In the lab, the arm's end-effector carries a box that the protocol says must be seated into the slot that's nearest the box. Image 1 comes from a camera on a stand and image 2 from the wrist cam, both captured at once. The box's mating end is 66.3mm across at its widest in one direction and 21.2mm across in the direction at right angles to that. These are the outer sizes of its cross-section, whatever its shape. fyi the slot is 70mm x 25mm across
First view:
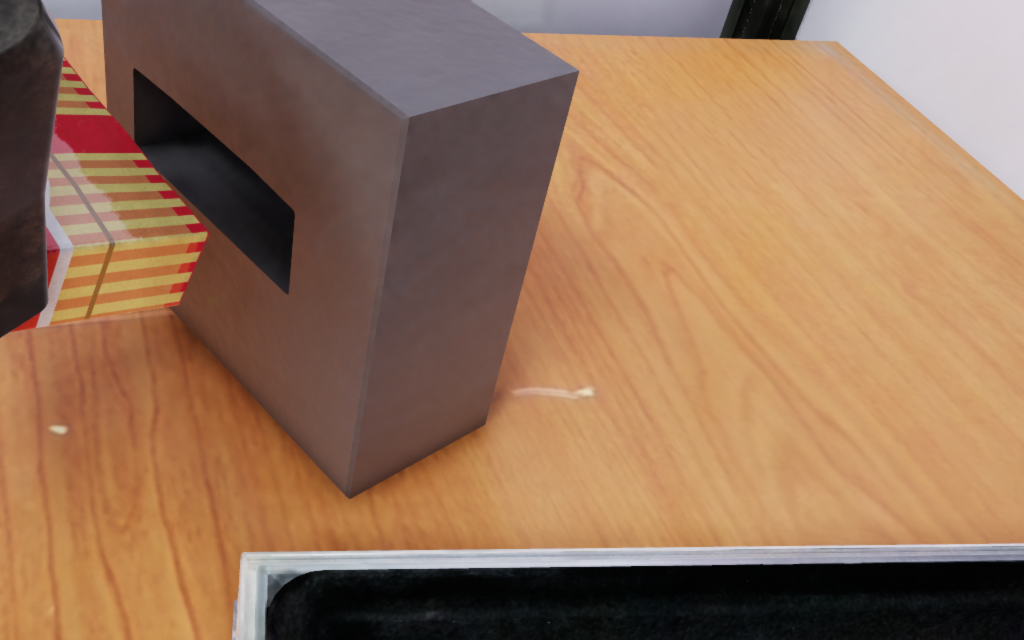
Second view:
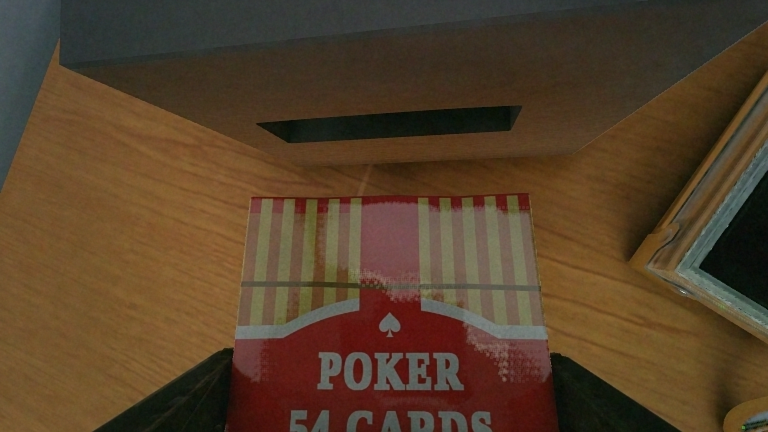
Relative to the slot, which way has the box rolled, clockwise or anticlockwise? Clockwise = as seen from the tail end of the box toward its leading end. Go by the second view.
clockwise
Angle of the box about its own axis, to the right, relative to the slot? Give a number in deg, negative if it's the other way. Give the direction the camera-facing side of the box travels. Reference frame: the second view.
9
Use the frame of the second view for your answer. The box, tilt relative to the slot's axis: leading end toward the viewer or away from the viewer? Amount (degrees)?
away, 15 degrees
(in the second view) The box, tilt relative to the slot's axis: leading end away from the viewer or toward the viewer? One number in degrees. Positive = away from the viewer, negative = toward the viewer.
15
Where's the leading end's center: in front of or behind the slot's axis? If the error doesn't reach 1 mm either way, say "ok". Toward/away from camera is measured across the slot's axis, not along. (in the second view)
in front
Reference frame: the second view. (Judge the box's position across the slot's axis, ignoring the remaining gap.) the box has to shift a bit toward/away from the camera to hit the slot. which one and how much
away, 9.2 mm
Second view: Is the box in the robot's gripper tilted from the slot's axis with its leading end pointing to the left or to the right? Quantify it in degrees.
0 degrees
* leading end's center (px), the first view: [117, 170]
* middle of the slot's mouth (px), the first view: [207, 175]
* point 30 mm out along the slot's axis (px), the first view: [87, 208]
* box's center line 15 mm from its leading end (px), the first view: [52, 173]
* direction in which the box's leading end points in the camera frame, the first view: [0.61, -0.15, 0.78]
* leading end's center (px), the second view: [389, 207]
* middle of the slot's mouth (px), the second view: [387, 126]
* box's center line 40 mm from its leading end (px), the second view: [389, 374]
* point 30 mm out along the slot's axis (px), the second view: [388, 233]
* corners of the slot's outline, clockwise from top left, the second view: [250, 122], [524, 103], [510, 130], [289, 143]
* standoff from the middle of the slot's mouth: 23.3 mm
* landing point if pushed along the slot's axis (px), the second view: [387, 117]
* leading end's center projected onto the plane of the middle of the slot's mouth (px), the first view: [212, 146]
